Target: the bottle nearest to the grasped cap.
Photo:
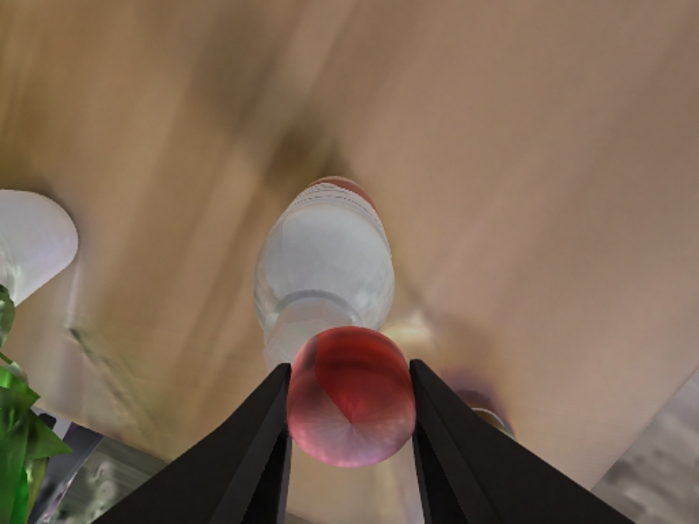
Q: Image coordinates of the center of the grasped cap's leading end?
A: (350, 376)

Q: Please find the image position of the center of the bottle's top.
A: (309, 361)

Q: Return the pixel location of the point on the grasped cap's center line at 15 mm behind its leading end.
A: (351, 417)

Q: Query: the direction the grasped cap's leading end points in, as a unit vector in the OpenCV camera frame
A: [-0.02, -0.42, 0.91]

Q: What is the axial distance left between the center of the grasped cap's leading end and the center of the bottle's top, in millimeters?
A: 4.4 mm

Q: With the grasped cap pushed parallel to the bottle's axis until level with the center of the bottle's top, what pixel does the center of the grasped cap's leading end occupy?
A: (350, 367)

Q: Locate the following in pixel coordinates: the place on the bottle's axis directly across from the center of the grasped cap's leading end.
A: (308, 370)

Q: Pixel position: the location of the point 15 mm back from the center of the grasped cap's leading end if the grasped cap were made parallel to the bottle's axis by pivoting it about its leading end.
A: (350, 410)

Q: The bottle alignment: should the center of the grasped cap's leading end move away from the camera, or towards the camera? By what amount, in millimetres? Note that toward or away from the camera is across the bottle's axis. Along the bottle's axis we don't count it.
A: towards, 1.0 mm

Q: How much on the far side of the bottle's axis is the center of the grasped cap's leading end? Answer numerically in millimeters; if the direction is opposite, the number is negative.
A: 1.0

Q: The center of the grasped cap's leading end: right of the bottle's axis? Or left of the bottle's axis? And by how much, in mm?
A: right, 11.6 mm

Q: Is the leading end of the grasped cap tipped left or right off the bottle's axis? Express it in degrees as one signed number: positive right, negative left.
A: -2

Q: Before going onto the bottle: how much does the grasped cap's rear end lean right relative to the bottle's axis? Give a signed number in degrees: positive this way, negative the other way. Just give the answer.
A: 2

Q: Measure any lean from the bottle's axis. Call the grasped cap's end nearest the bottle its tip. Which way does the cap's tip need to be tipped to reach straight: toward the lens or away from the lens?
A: Away from the lens, by 8°.

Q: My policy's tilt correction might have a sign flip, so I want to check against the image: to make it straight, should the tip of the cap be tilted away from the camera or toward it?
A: The tip should be tilted away from the camera.
